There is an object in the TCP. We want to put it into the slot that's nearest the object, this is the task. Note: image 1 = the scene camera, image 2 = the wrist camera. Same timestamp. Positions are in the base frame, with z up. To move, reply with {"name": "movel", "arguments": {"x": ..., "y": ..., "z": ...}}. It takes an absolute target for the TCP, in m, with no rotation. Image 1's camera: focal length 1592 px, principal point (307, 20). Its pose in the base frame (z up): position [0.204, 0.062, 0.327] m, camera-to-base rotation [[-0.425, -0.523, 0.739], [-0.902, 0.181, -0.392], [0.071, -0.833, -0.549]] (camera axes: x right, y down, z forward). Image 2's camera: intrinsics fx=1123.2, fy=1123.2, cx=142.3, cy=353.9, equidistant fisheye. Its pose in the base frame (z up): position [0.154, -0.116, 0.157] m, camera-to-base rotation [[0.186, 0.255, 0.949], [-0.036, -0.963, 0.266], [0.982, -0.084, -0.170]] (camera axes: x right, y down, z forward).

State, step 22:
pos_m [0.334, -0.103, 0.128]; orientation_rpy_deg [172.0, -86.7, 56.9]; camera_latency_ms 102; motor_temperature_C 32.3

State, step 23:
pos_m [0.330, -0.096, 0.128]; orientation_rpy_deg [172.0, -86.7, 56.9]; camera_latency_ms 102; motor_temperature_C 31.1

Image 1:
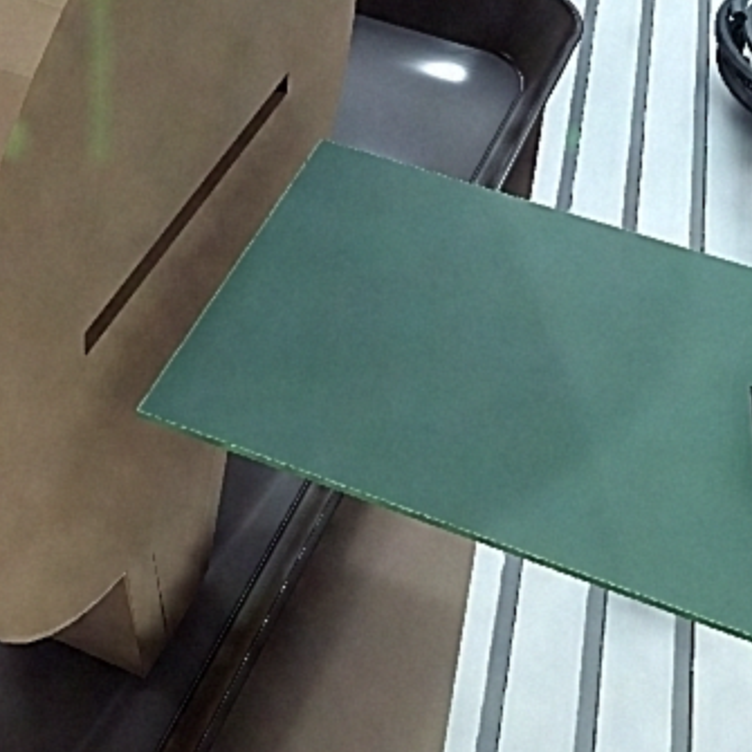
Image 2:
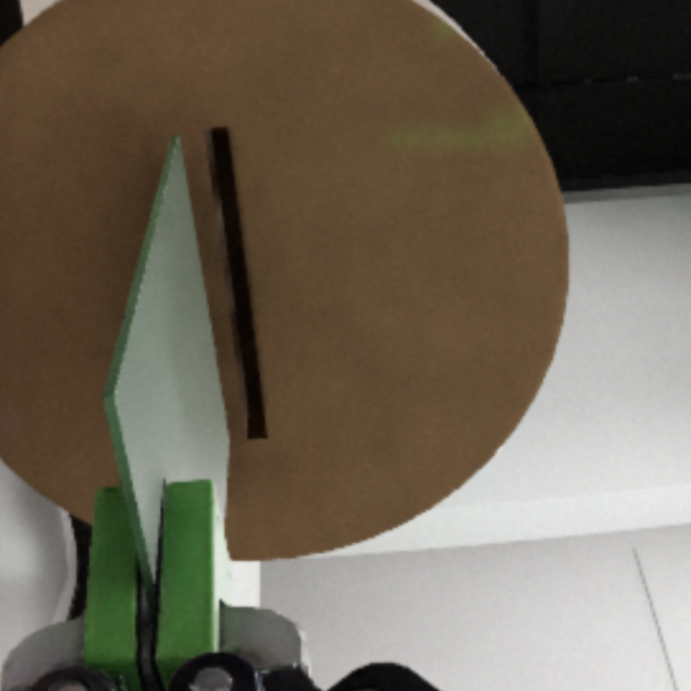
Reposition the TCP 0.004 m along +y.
{"name": "movel", "arguments": {"x": 0.330, "y": -0.092, "z": 0.128}}
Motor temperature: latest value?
31.1 C
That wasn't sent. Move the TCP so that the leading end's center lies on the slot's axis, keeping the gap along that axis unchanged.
{"name": "movel", "arguments": {"x": 0.333, "y": -0.099, "z": 0.135}}
